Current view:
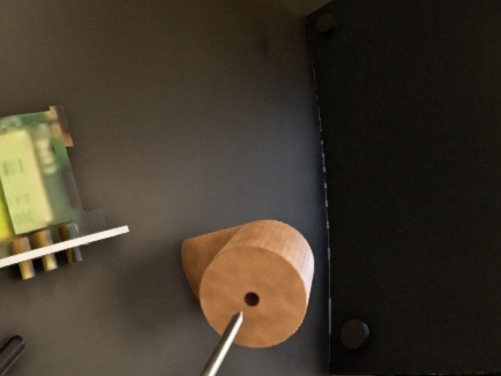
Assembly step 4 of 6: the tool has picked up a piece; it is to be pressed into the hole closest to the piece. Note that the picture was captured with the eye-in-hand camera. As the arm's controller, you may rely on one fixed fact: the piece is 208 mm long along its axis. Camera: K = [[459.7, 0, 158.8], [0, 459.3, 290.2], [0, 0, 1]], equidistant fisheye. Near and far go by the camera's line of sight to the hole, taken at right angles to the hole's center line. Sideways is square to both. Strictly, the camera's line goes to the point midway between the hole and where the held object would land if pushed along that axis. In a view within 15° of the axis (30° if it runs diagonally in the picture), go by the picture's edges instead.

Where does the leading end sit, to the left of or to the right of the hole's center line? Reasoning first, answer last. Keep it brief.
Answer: Leading end at (240, 311), hole at (251, 299)
Gap along the axis ≈ 12.9 mm
Pushed straight in, it lands at (247, 298)
Its miss has a component of 4.2 px to the left
Scale that way ≈ 2.55 px/mm
Offset = 4.2 / 2.55 = 1.6 mm
Final answer: Left
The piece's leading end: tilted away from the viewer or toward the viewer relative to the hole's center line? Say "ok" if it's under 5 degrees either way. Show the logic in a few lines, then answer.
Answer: If it were straight, the piece would be seen about 27° from end-on
It's seen about 30° from end-on
Its rear end leans 30 - 27 = 3° away from the viewer, so its leading end points toward the viewer
Final answer: ok
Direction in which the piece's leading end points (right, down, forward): [0.38, -0.41, 0.83]
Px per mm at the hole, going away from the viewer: 2.3
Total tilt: 3 degrees
